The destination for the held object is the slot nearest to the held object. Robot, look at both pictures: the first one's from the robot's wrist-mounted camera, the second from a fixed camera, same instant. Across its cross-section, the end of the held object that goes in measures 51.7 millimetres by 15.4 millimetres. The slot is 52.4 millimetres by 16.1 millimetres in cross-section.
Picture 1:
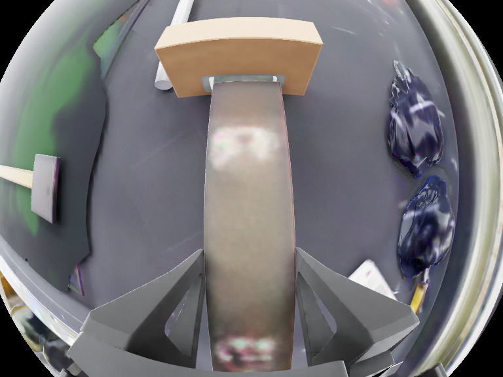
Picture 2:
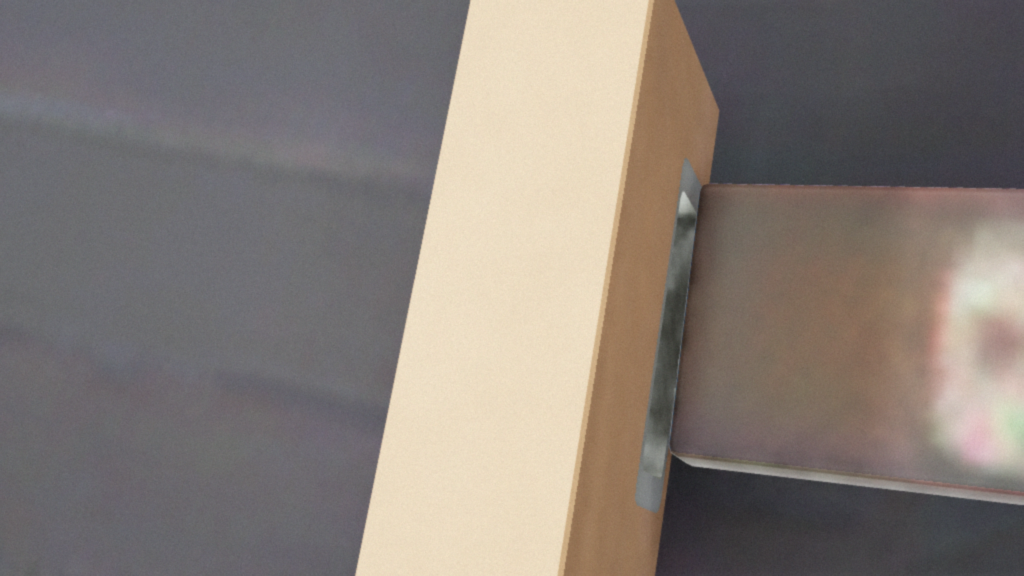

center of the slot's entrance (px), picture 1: (242, 82)
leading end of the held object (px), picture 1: (246, 86)
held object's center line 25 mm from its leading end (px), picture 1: (247, 110)
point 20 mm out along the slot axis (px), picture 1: (242, 101)
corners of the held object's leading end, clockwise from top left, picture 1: (213, 81), (280, 80), (277, 93), (216, 93)
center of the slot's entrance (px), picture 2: (671, 334)
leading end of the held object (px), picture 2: (689, 322)
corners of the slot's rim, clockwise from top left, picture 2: (682, 187), (698, 216), (661, 480), (641, 469)
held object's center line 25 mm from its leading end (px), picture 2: (827, 332)
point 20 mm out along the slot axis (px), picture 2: (780, 345)
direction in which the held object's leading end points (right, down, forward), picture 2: [-0.92, -0.06, 0.39]
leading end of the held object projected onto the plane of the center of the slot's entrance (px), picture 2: (676, 321)
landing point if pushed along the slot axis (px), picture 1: (246, 84)

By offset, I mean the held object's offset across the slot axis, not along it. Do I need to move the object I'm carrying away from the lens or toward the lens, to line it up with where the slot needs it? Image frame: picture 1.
I need to move it toward the lens.

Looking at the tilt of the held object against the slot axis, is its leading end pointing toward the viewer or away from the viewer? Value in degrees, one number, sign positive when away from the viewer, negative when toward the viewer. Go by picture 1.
1

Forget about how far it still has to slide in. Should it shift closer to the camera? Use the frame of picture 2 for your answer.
Yes

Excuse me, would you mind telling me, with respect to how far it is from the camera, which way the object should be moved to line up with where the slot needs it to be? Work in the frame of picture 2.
Nearer the camera
